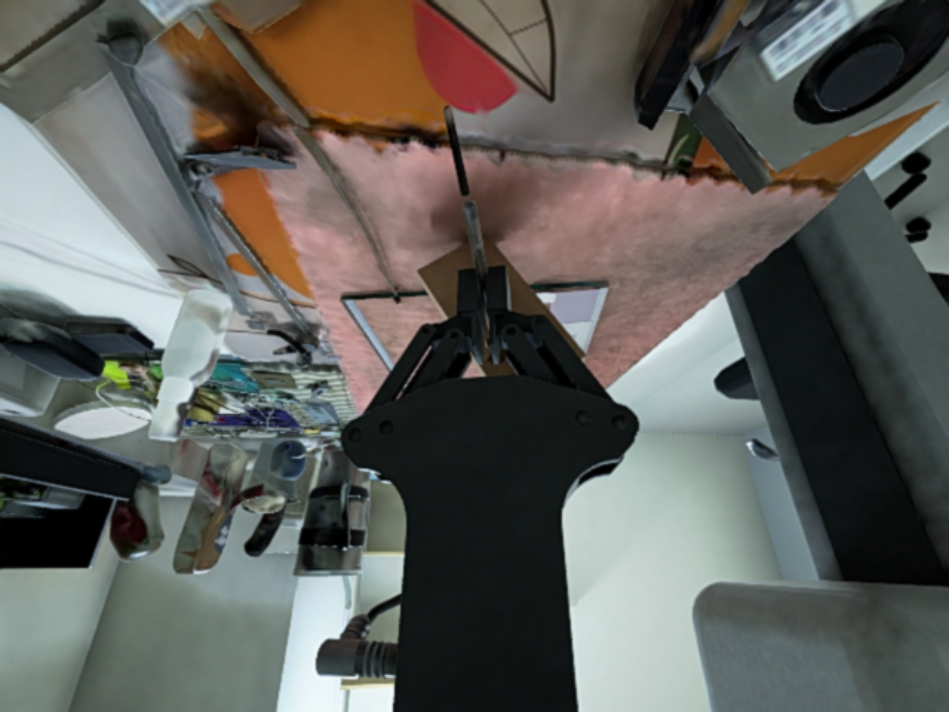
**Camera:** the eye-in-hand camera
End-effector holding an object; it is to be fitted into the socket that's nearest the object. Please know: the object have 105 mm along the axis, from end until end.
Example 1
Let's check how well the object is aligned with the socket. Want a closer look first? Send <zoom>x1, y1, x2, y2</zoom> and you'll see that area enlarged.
<zoom>410, 270, 560, 420</zoom>
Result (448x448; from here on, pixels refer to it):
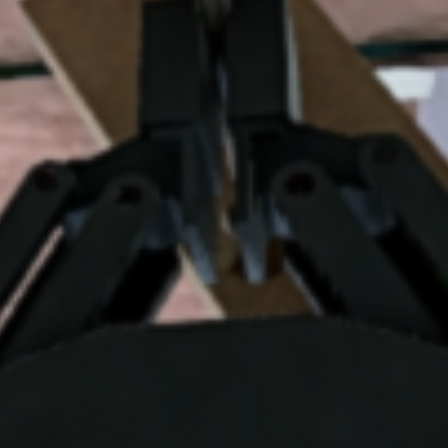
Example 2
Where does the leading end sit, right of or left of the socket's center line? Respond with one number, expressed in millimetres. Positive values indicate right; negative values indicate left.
0.3
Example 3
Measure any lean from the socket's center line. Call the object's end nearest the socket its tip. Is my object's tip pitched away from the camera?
No.
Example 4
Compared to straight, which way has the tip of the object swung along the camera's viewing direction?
Toward the camera
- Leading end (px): (253, 222)
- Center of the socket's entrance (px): (257, 246)
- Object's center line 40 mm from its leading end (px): (216, 41)
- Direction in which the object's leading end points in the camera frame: [0.16, 0.57, 0.80]
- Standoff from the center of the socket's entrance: 13.7 mm
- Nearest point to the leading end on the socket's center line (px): (249, 208)
